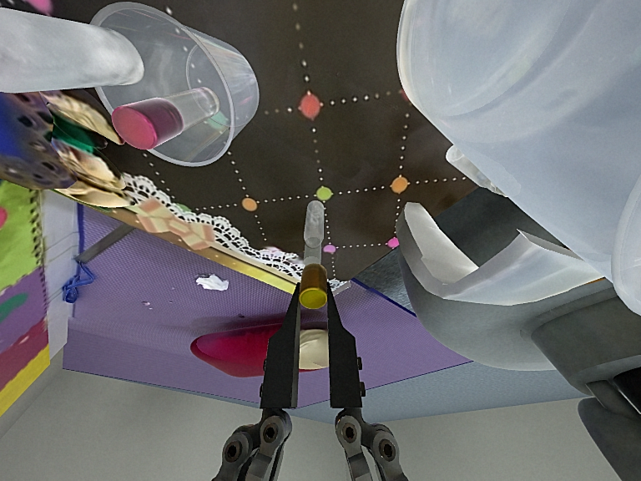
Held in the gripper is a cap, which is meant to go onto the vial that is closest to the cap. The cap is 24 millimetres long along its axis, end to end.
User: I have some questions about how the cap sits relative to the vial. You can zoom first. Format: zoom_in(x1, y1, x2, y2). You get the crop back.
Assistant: zoom_in(260, 230, 360, 330)
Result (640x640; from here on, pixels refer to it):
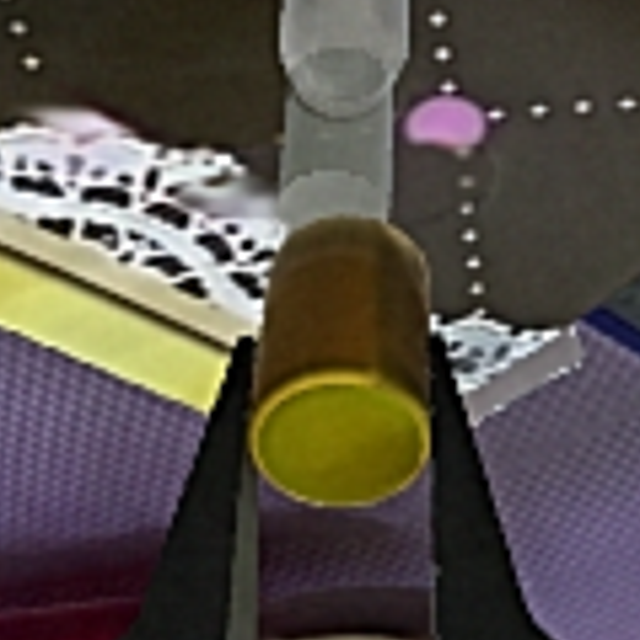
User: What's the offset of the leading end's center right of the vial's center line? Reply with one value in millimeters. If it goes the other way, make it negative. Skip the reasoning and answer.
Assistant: 2
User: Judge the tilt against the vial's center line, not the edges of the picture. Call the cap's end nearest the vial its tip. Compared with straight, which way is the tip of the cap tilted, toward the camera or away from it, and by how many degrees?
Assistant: Away from the camera, 11.7°
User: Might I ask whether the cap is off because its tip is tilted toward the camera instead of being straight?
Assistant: No
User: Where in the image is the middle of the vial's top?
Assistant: (332, 210)
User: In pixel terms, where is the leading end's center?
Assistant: (348, 280)
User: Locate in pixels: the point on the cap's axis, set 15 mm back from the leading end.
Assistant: (343, 378)
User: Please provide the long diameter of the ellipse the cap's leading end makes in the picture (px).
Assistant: 160
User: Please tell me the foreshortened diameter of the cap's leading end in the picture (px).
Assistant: 126
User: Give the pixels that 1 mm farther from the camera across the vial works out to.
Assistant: 6.2
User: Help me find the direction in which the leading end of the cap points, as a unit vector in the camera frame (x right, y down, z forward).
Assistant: [0.00, -0.49, 0.87]
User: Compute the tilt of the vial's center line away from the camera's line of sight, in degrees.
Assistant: 47.0
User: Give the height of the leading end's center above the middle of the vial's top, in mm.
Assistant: 10
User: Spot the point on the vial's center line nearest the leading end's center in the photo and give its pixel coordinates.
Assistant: (328, 282)
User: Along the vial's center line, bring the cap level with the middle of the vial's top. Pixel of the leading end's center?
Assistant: (351, 208)
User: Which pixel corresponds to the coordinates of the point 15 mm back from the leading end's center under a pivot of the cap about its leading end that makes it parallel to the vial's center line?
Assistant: (342, 400)
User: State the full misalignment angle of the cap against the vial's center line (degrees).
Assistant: 11.7
